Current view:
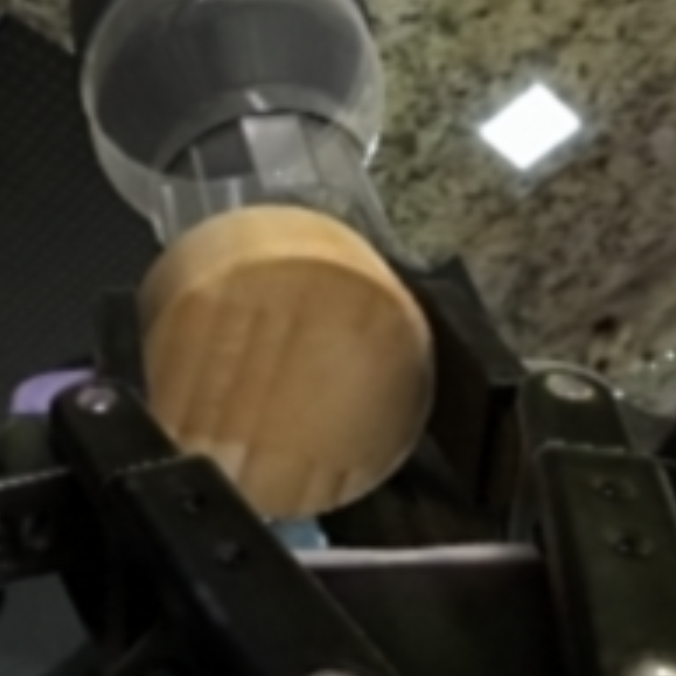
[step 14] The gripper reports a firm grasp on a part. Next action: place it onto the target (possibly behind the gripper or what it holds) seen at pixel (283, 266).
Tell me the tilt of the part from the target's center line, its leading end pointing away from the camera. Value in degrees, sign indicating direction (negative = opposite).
25
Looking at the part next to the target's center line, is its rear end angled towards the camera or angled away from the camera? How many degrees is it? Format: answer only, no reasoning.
25° towards
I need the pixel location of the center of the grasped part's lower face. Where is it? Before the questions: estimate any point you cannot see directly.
(263, 333)
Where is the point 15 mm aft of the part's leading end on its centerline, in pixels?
(278, 370)
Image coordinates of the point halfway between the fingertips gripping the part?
(266, 329)
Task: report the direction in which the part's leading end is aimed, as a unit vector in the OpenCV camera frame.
[-0.04, -0.33, 0.94]
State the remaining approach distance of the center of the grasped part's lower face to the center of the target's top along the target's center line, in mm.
15.3 mm
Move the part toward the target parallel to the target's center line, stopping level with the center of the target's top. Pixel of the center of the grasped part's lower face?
(247, 273)
